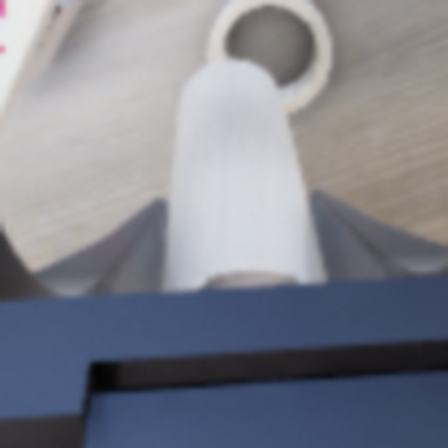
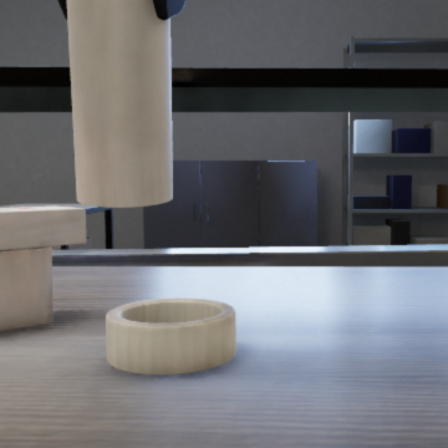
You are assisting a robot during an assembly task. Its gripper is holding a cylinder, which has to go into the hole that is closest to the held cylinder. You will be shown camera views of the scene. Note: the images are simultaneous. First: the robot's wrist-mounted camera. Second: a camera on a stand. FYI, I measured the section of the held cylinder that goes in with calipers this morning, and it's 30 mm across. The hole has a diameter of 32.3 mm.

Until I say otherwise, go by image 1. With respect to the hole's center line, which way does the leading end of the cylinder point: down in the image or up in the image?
up
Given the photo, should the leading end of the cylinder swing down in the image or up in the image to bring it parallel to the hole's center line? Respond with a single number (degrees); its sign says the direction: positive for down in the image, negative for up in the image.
+7
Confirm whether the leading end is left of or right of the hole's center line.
left
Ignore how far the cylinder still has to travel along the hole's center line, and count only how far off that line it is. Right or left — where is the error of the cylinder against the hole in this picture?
Left
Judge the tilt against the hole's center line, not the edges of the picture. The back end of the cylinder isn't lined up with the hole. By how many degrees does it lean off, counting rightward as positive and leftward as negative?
+4°
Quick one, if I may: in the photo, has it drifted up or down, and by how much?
Down, 8 mm
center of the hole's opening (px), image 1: (270, 53)
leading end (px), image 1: (231, 110)
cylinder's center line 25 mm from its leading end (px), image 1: (234, 153)
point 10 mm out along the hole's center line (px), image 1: (270, 59)
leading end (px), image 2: (125, 198)
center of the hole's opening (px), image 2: (171, 310)
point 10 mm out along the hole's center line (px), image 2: (171, 280)
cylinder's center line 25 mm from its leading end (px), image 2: (122, 119)
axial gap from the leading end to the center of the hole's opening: 37 mm
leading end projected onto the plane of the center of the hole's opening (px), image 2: (128, 312)
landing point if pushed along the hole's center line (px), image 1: (236, 77)
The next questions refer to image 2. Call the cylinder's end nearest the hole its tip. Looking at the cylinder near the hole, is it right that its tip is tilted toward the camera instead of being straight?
No
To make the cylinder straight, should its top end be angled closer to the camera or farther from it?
It should be angled farther from the camera.
